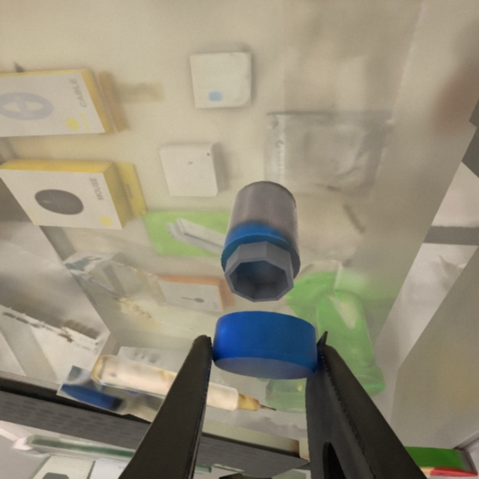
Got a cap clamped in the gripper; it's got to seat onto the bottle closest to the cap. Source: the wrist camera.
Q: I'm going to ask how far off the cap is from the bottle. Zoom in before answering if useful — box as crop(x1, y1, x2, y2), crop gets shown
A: crop(160, 210, 340, 390)
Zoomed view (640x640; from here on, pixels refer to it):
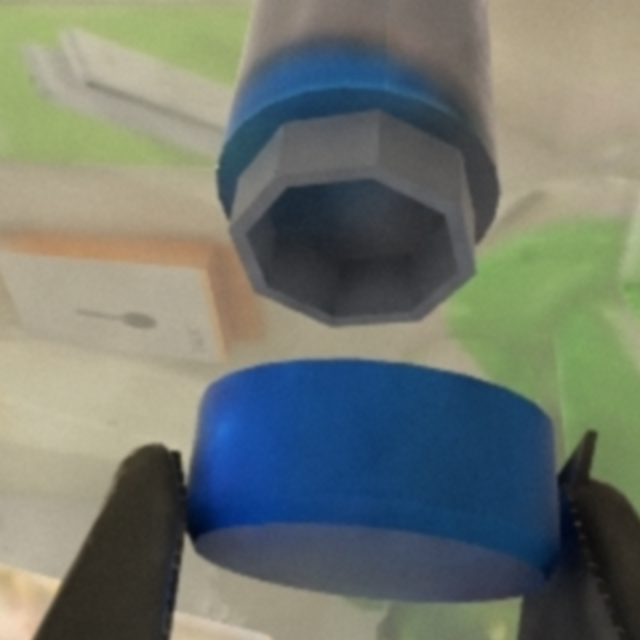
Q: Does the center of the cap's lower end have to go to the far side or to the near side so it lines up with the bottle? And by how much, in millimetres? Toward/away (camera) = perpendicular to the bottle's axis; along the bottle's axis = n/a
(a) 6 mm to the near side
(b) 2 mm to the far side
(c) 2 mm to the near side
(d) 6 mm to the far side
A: c
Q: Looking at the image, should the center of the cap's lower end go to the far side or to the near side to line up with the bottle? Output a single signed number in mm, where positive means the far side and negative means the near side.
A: -2
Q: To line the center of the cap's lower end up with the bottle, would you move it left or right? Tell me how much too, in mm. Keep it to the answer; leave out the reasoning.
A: 3 mm left
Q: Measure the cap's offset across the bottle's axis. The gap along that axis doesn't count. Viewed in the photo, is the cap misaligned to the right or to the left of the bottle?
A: Right
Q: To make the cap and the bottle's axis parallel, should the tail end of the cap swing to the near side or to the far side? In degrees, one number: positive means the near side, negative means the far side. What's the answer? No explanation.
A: 14
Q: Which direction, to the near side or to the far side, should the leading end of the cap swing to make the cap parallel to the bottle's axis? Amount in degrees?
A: 14° to the far side
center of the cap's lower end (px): (373, 424)
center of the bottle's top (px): (351, 253)
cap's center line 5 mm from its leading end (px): (369, 494)
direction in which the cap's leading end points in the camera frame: [0.10, -0.82, 0.57]
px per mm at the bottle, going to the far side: 7.9
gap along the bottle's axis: 14 mm
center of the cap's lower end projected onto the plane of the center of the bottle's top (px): (380, 274)
